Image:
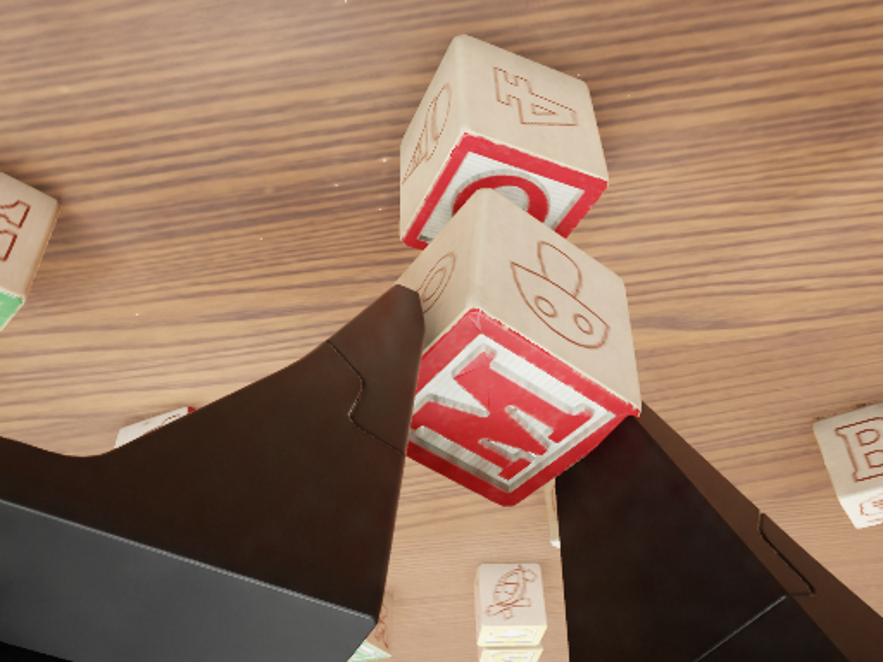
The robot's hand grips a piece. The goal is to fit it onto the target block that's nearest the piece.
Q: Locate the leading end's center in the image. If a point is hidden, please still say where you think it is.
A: [499, 290]

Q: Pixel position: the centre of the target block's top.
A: [501, 215]

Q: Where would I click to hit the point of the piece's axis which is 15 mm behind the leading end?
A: [496, 349]

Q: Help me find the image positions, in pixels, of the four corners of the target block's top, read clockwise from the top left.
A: [462, 128], [614, 182], [532, 284], [396, 245]

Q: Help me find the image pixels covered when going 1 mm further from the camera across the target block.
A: 3.9

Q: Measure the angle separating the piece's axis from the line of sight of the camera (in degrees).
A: 38

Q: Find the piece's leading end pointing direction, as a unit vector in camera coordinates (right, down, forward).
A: [0.09, -0.65, 0.75]

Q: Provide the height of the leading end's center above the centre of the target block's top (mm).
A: 20.0

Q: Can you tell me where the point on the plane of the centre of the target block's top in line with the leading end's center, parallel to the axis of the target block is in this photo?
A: [492, 207]

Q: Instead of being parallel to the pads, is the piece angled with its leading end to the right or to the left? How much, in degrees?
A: 0 deg

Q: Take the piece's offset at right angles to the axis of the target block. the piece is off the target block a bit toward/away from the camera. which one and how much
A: toward, 2.1 mm

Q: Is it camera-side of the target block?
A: Yes.

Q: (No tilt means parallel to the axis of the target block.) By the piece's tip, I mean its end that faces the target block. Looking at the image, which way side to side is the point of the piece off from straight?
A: Right

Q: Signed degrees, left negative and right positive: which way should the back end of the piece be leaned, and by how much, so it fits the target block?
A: +5°

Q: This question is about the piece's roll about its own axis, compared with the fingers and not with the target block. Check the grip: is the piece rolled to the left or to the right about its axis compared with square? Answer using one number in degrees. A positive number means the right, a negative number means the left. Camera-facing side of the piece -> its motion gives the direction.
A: 10

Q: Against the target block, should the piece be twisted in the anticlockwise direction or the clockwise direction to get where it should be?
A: anticlockwise

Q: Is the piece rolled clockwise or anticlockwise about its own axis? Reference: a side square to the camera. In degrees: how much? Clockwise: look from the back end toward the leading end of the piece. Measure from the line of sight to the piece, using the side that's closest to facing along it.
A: 36 deg clockwise

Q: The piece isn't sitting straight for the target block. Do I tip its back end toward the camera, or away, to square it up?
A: Away

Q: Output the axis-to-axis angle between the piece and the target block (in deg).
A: 13
